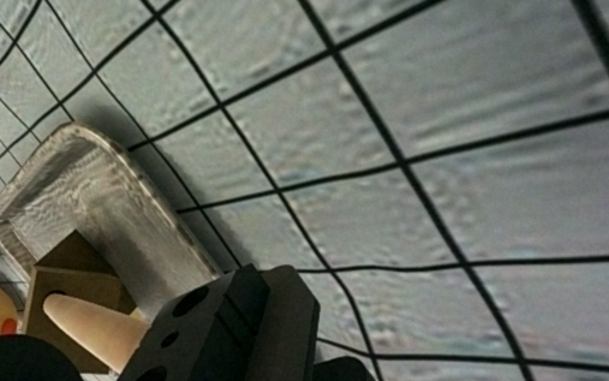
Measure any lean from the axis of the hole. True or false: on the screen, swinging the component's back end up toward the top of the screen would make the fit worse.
True
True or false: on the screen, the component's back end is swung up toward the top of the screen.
True
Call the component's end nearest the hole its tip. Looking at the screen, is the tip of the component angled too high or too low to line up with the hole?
Too low
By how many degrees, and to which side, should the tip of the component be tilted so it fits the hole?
3.6° to the right
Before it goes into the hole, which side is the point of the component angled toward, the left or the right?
It's angled toward the left.
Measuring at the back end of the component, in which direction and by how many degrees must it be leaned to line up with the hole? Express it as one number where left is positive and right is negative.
+3.6°
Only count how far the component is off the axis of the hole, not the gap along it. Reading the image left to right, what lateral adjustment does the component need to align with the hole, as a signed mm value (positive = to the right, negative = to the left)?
+1.6 mm
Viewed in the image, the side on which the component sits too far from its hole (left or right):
Left
